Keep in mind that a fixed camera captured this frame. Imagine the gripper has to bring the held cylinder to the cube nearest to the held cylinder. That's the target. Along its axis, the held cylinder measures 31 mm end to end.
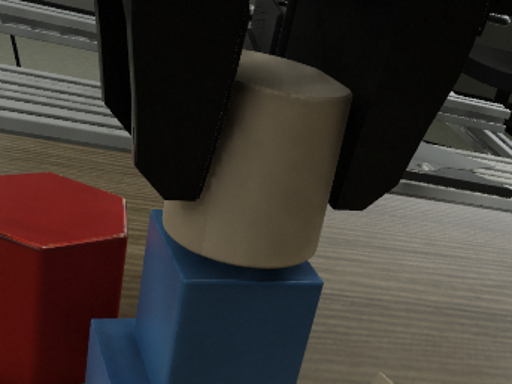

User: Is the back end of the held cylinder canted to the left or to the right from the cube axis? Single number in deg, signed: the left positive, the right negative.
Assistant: 1

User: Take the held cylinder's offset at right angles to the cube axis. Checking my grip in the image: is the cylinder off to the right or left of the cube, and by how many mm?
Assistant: Right, 1 mm

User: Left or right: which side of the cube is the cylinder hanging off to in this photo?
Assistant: right

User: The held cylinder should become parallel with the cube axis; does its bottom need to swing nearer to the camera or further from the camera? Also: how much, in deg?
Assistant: 2° further

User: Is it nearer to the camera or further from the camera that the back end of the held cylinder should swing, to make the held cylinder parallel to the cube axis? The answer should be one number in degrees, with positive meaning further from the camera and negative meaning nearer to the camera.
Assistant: -2

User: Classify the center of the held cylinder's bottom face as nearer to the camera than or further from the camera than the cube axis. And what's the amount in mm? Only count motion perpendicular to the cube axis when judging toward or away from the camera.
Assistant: 2 mm nearer
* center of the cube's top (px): (235, 243)
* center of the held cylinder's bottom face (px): (241, 234)
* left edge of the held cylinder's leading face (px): (162, 218)
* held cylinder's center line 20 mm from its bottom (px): (259, 131)
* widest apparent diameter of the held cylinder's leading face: 157 px
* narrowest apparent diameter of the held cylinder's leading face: 61 px
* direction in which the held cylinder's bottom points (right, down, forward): [-0.24, 0.86, 0.46]
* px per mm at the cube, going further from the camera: 2.2
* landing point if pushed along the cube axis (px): (238, 248)
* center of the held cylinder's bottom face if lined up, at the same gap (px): (238, 229)
